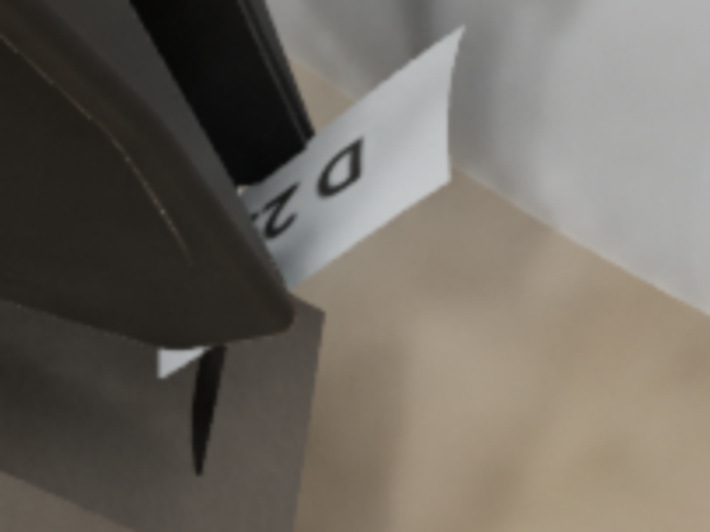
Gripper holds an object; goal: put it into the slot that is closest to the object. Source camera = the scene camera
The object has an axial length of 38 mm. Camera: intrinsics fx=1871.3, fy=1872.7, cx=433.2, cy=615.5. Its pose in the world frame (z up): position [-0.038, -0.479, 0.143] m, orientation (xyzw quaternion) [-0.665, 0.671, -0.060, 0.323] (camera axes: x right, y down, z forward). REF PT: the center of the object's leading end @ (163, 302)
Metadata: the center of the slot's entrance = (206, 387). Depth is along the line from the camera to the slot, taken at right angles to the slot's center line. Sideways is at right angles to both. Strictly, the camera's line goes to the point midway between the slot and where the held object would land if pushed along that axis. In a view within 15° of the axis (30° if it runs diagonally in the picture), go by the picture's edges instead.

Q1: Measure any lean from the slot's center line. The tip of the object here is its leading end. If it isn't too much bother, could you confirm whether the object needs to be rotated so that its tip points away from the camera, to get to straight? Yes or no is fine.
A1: Yes

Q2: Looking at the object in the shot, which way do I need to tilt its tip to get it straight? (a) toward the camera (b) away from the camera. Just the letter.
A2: b
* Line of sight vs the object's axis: 48°

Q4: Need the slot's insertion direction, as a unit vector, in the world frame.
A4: [0.00, 0.85, -0.52]
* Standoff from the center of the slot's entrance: 2.5 mm
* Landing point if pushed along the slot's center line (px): (149, 315)
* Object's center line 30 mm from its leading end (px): (386, 141)

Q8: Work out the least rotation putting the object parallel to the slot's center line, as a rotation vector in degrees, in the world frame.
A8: [-7, -1, -1]

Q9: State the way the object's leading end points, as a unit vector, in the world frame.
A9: [-0.02, 0.91, -0.42]
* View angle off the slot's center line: 43°
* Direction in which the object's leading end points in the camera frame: [-0.70, 0.33, 0.64]
